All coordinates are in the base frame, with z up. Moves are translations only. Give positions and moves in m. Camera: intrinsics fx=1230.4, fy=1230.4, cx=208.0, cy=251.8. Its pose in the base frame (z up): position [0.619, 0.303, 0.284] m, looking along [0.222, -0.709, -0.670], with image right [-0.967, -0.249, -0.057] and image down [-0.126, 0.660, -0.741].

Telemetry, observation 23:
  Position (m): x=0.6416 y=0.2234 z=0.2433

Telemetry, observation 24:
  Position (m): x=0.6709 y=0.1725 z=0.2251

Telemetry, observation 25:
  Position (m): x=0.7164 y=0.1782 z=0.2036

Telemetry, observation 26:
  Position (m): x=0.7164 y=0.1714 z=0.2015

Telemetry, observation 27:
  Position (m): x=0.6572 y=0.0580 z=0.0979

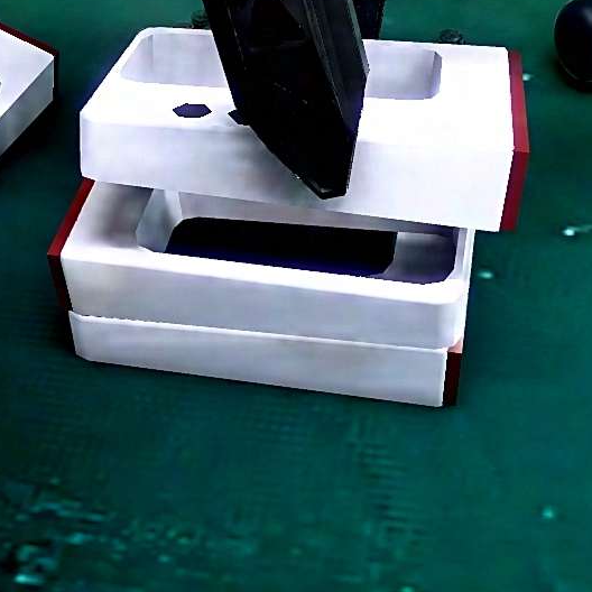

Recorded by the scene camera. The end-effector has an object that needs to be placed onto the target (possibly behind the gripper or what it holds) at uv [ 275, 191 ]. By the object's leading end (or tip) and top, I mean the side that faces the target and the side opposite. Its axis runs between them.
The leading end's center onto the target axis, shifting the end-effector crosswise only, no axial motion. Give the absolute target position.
x=0.6644 y=0.0616 z=0.0979
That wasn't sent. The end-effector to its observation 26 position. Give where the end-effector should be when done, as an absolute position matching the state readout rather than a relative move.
x=0.7164 y=0.1714 z=0.2015
